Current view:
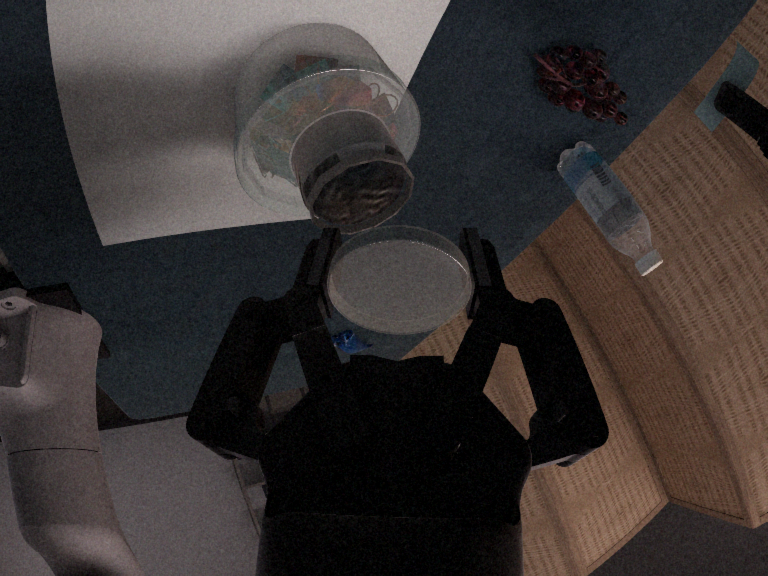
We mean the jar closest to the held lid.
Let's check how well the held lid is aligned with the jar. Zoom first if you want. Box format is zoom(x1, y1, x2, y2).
zoom(210, 120, 490, 400)
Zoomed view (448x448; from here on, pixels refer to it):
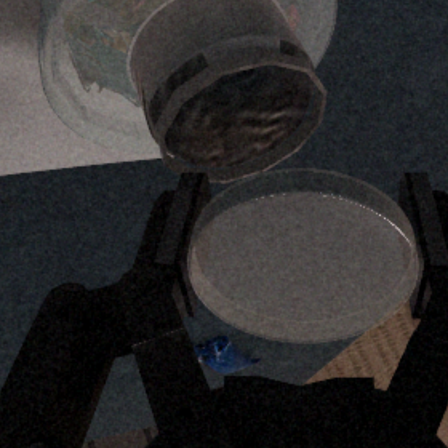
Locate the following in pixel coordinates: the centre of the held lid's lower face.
[303, 256]
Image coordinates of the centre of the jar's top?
[245, 128]
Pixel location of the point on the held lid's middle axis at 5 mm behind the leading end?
[302, 270]
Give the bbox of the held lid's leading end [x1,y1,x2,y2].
[191, 168, 415, 322]
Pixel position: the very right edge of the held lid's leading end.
[414, 234]
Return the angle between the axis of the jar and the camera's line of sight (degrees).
52.9°
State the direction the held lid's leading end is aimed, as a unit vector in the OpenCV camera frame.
[0.05, -0.75, 0.66]
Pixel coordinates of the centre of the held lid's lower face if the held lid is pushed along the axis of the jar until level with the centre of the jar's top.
[246, 132]
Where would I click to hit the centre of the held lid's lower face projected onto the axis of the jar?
[303, 252]
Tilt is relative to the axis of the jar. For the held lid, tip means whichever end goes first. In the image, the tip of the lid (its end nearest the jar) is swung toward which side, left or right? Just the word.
right
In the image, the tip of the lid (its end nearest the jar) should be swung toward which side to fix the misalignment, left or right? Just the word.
left
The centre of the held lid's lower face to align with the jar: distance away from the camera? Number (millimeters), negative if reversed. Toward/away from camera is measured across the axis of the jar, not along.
-2.2
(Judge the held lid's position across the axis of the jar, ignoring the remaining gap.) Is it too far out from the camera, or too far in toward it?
Too far out from the camera, 2.2 mm.
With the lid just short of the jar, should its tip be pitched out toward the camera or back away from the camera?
Out toward the camera
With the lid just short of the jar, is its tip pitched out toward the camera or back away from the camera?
Back away from the camera
